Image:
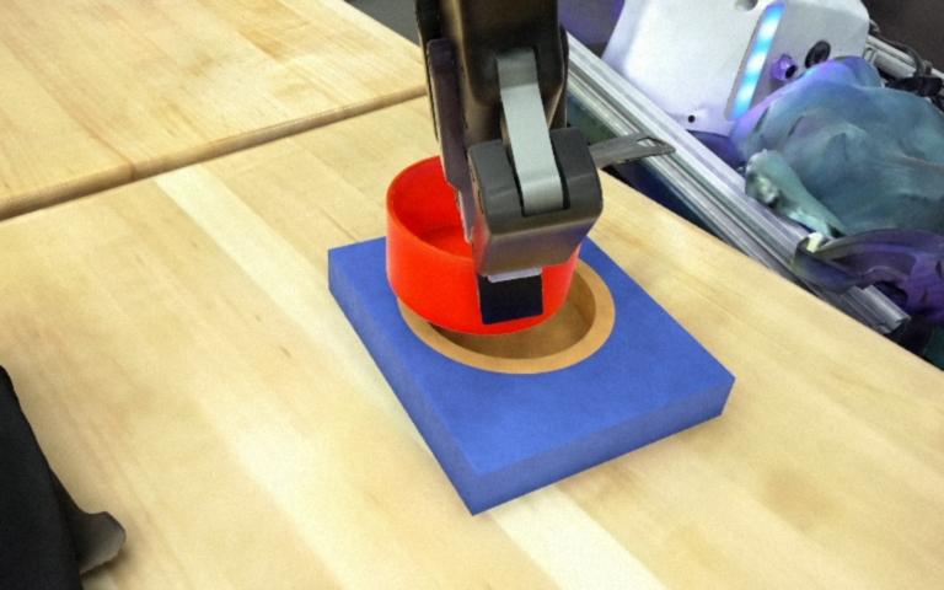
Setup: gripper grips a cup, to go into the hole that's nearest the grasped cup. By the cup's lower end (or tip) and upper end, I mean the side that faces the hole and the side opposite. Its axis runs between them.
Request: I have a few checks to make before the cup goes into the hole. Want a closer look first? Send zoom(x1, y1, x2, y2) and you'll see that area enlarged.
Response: zoom(210, 40, 680, 510)
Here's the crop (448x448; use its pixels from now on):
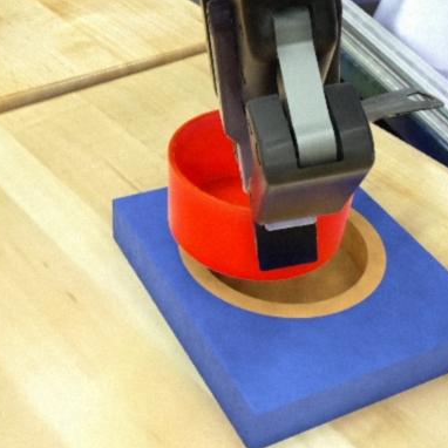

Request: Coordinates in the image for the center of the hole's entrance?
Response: (282, 244)

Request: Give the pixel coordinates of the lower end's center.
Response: (254, 226)

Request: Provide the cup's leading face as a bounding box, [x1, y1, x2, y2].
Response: [169, 178, 338, 283]

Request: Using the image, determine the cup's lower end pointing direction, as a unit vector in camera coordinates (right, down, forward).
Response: [-0.10, 0.77, 0.63]

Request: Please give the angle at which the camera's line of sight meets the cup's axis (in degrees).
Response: 52°

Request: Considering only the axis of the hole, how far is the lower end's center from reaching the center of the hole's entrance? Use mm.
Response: 10.4 mm

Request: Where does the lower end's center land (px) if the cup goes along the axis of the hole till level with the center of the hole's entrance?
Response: (252, 246)

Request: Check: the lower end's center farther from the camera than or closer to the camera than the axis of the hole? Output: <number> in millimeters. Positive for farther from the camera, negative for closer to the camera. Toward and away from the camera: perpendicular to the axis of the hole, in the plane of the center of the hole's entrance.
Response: -4.0

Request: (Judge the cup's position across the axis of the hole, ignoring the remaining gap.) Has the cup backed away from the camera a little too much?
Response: No
